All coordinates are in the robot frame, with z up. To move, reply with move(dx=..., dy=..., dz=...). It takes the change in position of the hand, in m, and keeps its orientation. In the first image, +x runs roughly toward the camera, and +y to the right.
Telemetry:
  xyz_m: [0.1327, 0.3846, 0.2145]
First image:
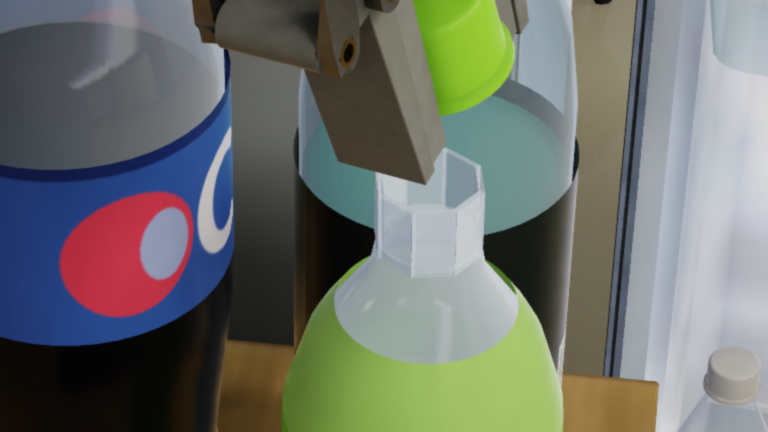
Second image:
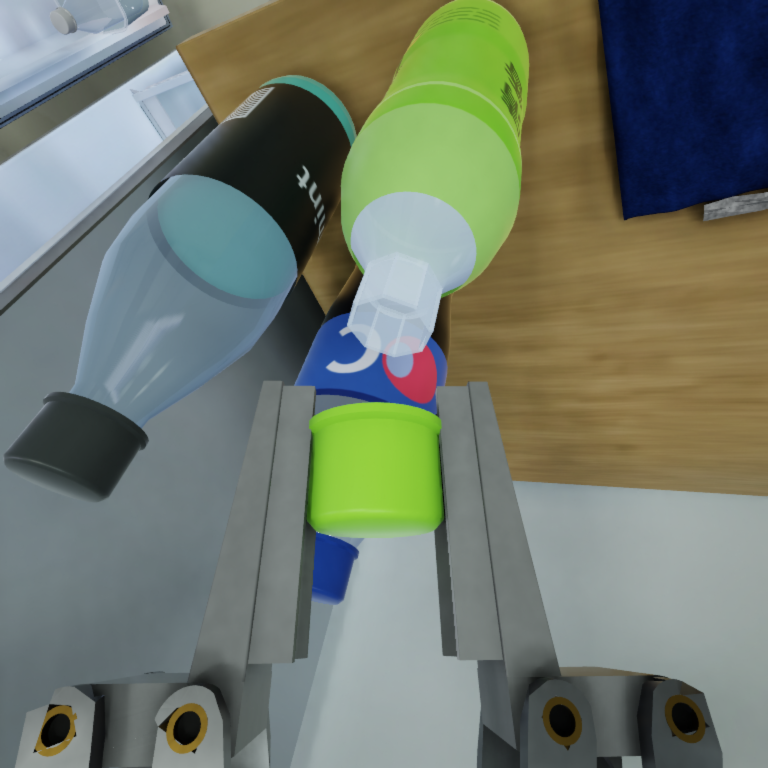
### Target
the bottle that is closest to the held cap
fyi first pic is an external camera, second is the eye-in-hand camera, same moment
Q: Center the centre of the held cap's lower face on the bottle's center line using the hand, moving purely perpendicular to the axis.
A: move(dx=-0.0062, dy=-0.0026, dz=0.0000)
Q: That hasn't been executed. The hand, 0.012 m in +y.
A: move(dx=0.0000, dy=0.0120, dz=0.0000)
